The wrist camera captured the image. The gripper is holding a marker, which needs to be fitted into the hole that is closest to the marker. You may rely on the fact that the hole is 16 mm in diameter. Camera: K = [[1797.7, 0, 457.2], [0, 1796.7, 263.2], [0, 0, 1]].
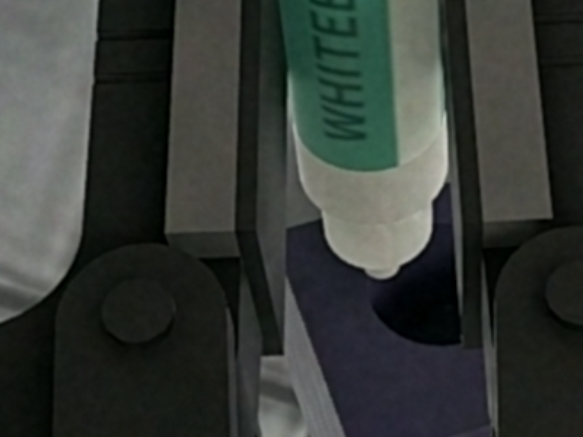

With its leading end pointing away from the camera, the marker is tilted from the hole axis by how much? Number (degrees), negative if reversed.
-1
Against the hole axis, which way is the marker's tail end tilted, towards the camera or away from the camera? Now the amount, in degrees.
away, 1°
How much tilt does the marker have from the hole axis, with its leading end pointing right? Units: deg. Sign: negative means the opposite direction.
1
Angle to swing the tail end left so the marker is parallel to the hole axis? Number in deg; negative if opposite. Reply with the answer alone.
-1
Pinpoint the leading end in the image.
[382, 273]
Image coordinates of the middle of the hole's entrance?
[440, 283]
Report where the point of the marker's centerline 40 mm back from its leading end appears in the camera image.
[361, 23]
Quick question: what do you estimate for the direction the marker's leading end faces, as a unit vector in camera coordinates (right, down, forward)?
[0.01, 0.57, 0.82]
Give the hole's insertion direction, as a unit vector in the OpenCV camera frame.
[-0.01, 0.56, 0.83]
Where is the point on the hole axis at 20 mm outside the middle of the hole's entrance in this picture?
[440, 173]
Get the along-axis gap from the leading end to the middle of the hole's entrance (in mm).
2 mm
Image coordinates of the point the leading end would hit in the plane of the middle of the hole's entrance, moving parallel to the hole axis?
[382, 283]
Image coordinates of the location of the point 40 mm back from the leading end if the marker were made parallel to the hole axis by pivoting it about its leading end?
[371, 27]
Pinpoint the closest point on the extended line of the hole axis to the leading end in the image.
[440, 273]
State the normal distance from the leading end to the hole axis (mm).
6 mm
